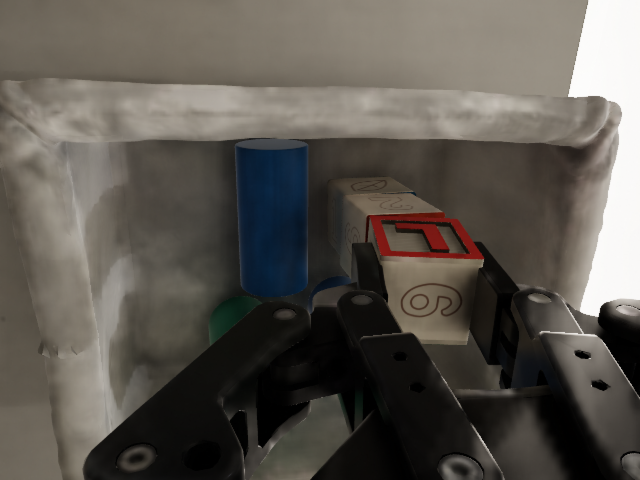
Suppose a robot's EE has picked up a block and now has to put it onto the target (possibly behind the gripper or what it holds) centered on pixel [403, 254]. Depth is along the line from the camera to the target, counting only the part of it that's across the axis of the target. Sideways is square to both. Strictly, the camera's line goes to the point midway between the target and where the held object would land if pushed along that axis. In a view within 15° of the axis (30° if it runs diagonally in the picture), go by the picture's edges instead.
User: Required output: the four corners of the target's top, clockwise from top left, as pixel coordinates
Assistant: x=366, y=215, x=446, y=212, x=437, y=289, x=361, y=295
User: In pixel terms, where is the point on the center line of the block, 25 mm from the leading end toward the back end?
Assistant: x=422, y=294
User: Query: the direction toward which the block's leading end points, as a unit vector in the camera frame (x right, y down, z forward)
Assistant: [-0.01, -0.42, 0.91]
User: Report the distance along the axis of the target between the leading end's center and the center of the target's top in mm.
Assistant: 6.6 mm
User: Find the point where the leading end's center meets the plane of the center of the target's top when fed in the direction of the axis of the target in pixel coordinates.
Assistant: x=401, y=250
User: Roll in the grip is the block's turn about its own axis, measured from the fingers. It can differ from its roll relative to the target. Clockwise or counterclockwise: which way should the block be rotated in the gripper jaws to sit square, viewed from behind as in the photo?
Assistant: Counterclockwise
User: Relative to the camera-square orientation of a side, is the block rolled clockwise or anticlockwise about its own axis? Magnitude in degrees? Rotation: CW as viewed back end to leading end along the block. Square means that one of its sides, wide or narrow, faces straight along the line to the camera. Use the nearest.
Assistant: Clockwise, 24 degrees
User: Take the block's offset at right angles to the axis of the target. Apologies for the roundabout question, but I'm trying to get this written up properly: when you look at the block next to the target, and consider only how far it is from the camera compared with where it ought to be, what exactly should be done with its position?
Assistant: Move it farther from the camera
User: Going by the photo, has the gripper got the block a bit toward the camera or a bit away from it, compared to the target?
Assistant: A bit toward the camera, 1.9 mm.
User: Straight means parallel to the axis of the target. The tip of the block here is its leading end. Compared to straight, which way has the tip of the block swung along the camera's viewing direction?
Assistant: Away from the camera
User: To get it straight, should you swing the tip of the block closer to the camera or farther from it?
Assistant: closer
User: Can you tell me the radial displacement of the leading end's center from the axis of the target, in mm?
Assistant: 1.9 mm
